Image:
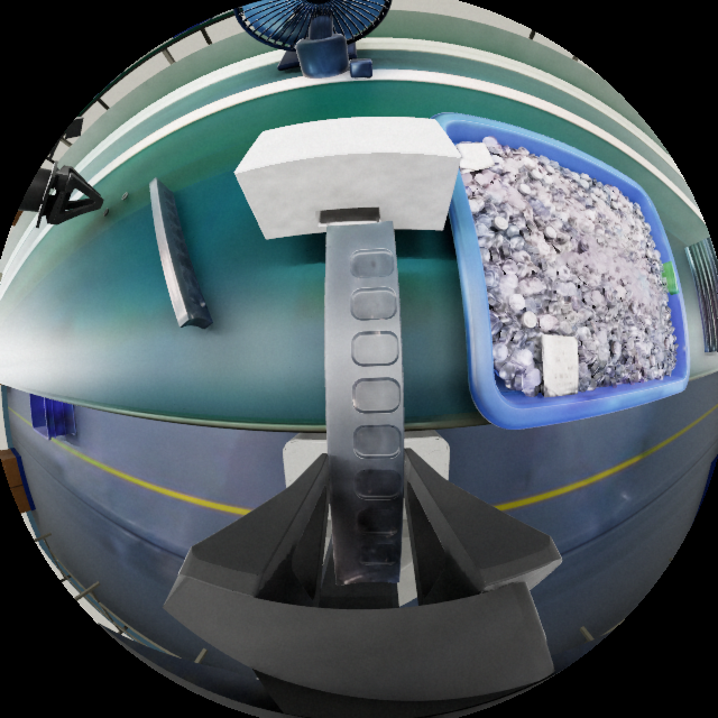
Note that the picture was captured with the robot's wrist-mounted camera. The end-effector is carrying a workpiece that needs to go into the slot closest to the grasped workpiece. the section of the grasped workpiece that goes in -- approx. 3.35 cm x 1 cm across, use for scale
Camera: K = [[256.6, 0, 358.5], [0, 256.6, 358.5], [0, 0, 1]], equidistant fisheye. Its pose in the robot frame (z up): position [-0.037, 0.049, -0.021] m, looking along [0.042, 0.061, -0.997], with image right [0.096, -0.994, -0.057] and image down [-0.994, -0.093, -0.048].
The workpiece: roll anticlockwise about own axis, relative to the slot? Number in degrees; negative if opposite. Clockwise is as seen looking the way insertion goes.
4
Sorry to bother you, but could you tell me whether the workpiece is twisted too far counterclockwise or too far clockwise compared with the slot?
Counterclockwise
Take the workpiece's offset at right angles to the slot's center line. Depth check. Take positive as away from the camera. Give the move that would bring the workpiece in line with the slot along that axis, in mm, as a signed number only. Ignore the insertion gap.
+2.4
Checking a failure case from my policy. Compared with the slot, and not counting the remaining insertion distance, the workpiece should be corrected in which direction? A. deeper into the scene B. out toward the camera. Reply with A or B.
A
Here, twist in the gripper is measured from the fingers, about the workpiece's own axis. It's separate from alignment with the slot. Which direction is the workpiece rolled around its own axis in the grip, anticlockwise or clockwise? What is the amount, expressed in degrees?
5 deg anticlockwise
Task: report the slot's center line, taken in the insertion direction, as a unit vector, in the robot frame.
[0.96, 0.12, -0.27]
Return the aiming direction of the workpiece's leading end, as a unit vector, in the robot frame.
[0.99, 0.12, -0.05]
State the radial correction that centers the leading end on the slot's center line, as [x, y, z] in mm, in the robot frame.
[-1.3, 6.6, -1.8]
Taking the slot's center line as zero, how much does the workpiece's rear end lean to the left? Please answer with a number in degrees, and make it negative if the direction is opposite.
-1
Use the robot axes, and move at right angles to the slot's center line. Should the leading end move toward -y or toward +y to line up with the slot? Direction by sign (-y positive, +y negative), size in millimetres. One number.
-6.6
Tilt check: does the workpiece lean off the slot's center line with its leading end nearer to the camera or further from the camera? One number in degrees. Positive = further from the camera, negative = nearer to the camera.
-13
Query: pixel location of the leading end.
(360, 227)
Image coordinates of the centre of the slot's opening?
(348, 216)
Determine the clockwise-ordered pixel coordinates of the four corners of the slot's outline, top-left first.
(314, 211), (380, 206), (380, 223), (318, 226)
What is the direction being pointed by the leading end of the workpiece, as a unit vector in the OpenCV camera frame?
[-0.02, -0.99, 0.10]
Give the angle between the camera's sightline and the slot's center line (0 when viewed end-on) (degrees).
40
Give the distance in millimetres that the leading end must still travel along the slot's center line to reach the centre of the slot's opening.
11.9 mm
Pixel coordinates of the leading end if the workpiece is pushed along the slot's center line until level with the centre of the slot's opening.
(360, 213)
